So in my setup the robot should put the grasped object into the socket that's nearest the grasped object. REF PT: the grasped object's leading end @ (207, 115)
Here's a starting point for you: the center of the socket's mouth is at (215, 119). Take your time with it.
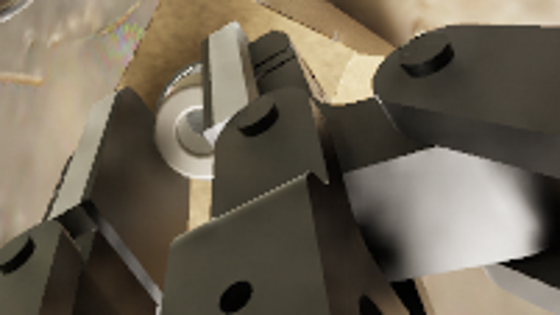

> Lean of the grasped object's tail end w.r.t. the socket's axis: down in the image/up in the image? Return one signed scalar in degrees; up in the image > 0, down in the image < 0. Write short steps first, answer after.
Leading end at (207, 115)
10 mm back along its center line: (201, 131)
If it were straight, that would be at (207, 118)
The difference has a component of 13.1 px down in the image
At about 5.91 px/mm, that's 13.1 / 5.91 = 2.2 mm
Its tail end leans asin(2.2 / 10) = 13° that way, so its leading end points up in the image
Answer: -13

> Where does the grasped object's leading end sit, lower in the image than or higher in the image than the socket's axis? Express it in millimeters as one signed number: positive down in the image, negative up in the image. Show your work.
Leading end at (207, 115), socket at (215, 119)
Gap along the axis ≈ 4.9 mm
Pushed straight in, it lands at (207, 113)
Its miss has a component of 5.4 px up in the image
Scale that way ≈ 5.21 px/mm
Offset = 5.4 / 5.21 = 1.0 mm
Answer: -1.0

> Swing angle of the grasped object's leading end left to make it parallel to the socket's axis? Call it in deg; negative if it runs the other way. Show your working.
Leading end at (207, 115)
10 mm back along its center line: (201, 131)
If it were straight, that would be at (207, 118)
The difference has a component of 6.1 px left
At about 5.8 px/mm, that's 6.1 / 5.8 = 1.1 mm
Its tail end leans asin(1.1 / 10) = 6° that way, so its leading end points right
Answer: 6
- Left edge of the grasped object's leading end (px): (163, 113)
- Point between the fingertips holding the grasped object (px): (196, 122)
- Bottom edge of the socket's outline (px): (215, 176)
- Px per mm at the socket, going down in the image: 5.2
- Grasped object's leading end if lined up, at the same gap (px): (215, 120)
